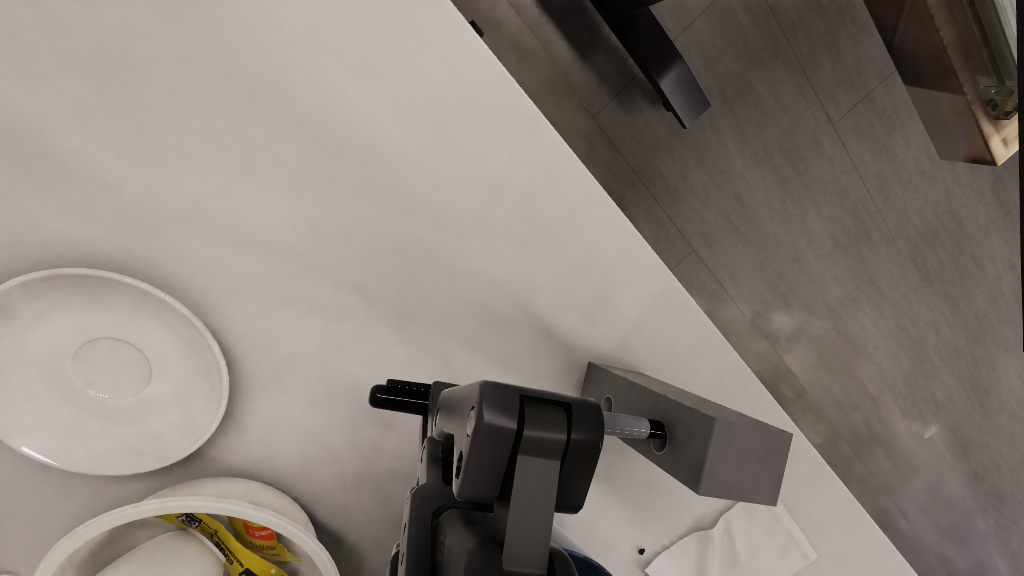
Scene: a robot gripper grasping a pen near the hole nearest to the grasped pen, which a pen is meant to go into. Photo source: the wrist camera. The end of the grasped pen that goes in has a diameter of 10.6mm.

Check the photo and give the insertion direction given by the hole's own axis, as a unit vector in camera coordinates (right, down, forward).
[0.93, 0.24, 0.28]
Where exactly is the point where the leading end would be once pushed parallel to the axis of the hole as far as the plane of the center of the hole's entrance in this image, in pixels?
[662, 430]
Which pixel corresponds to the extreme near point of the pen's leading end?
[666, 431]
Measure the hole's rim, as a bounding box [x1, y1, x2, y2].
[651, 425, 667, 452]
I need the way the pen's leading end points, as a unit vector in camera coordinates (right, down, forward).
[0.92, 0.20, 0.34]
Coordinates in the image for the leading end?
[659, 430]
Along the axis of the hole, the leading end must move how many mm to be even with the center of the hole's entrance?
1 mm
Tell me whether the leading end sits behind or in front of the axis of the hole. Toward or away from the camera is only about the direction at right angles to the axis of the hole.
In front
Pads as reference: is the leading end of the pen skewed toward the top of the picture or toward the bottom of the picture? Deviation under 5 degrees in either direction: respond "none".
none
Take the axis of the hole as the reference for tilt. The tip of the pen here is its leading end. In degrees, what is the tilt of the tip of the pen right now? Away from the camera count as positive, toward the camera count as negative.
+3°
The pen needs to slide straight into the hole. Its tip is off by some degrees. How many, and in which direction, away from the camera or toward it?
3 degrees, away from the camera.
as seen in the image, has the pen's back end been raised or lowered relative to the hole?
it's been lowered.
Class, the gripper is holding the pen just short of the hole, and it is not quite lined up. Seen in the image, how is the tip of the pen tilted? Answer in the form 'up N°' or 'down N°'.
up 3°
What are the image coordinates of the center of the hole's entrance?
[659, 439]
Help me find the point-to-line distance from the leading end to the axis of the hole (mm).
5 mm
